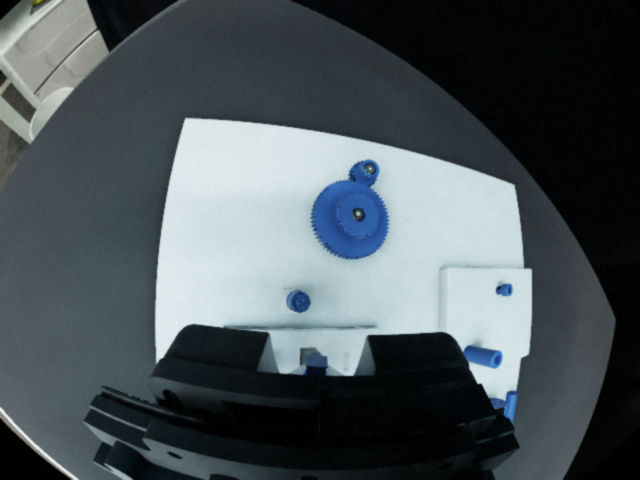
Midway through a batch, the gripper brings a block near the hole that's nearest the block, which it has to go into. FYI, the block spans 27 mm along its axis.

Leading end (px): (316, 364)
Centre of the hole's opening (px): (310, 363)
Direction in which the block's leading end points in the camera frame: [0.00, 0.05, 1.00]
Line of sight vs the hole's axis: 21°
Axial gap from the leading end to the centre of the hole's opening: 14.6 mm
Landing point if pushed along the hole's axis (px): (311, 358)
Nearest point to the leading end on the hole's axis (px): (315, 369)
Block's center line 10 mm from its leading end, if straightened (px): (320, 368)

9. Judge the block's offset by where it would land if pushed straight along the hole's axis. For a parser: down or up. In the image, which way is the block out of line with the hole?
up

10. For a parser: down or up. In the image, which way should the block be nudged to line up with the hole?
down

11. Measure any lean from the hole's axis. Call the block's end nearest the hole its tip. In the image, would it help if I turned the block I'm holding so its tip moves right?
No

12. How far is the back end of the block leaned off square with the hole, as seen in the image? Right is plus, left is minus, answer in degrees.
-15°
